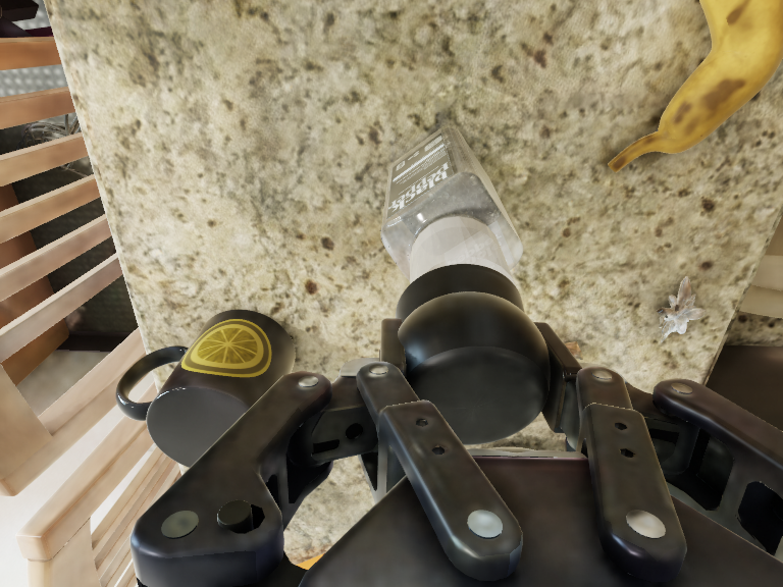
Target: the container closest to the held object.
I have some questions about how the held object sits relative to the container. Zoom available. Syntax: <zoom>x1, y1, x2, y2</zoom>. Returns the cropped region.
<zoom>330, 180, 560, 410</zoom>
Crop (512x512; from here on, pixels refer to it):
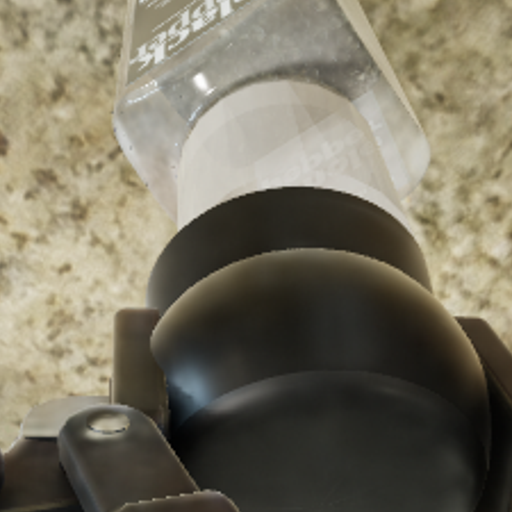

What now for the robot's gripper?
Swing the held object's tail end 8.6 degrees toward the viewer, pivoting on its leading end. Shift the held object 0.0028 m to the right. Then slide it straight on.
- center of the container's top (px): (298, 278)
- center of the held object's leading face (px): (285, 300)
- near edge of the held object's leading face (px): (264, 187)
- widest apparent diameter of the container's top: 244 px
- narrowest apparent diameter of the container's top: 205 px
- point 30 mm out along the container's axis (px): (318, 382)
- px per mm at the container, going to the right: 5.8
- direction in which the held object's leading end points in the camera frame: [0.00, -0.62, 0.78]
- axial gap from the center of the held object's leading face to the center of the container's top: 0.0061 m
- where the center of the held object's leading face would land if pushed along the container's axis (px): (282, 281)
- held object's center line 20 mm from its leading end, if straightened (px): (297, 370)
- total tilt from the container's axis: 8.6 degrees
